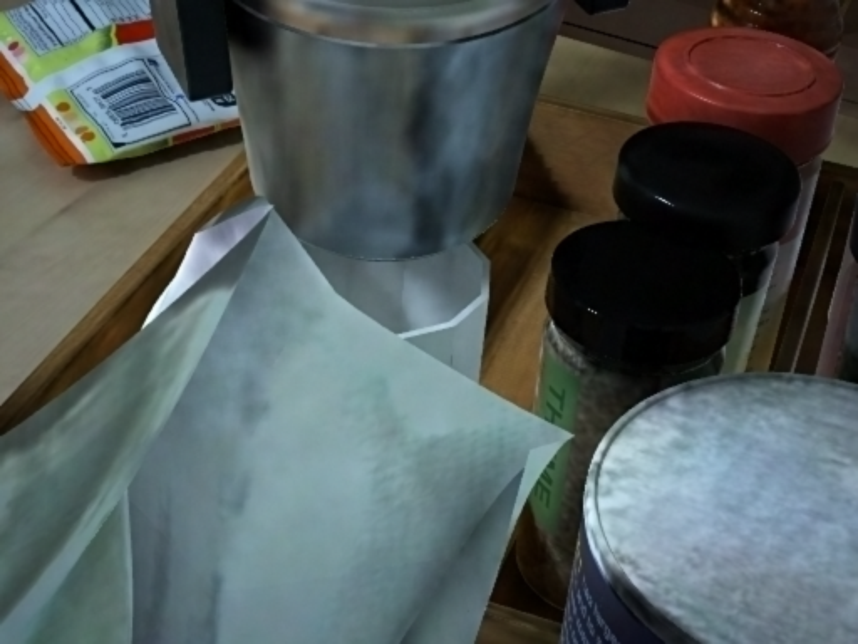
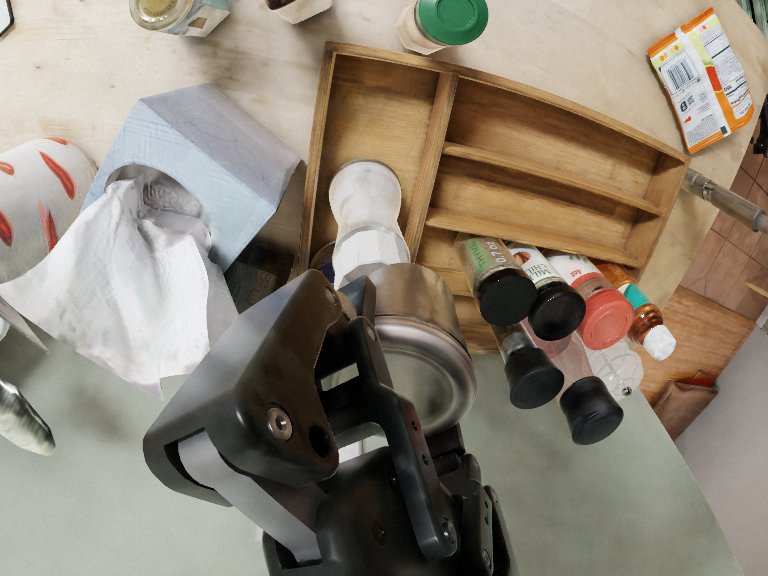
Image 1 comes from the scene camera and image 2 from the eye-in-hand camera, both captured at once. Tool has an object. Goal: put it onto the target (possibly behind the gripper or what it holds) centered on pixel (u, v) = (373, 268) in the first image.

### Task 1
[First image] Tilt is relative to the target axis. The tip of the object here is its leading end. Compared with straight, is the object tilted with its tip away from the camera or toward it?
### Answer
It's tilted with its tip away from the camera.
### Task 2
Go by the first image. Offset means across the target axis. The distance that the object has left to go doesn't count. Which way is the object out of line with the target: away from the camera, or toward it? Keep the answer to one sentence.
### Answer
It is out of line away from the camera.
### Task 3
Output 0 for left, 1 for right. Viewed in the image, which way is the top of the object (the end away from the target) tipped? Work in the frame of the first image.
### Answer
0
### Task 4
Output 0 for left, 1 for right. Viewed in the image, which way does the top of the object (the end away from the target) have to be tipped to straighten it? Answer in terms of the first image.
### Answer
1
